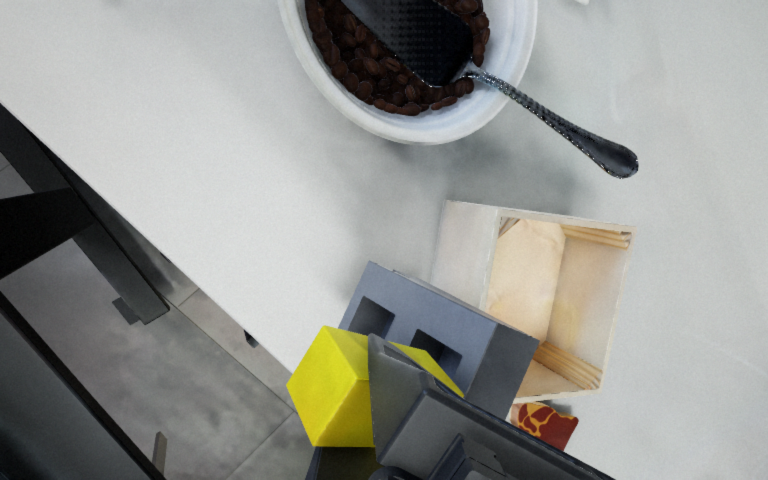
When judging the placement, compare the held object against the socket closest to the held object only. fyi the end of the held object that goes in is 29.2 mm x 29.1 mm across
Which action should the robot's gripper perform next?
Roll the held object 13° counterclockwise, as seen from its tail end. Shift the held object 11 mm toward the top of the picture and 6 mm to the far side. Then slide it straight in.

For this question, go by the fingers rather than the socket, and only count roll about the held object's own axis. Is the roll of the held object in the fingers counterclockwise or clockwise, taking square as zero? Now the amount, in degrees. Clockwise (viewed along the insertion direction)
Clockwise, 1°
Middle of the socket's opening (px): [425, 371]
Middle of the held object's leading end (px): [426, 397]
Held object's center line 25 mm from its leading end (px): [387, 392]
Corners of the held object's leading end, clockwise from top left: [426, 350], [465, 395], [427, 449], [393, 398]
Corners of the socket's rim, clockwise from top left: [417, 328], [463, 355], [434, 419], [391, 384]
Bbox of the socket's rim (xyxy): [391, 328, 463, 419]
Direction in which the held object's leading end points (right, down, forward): [0.70, 0.32, 0.64]
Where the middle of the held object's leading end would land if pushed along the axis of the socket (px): [432, 398]
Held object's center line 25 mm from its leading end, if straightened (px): [388, 390]
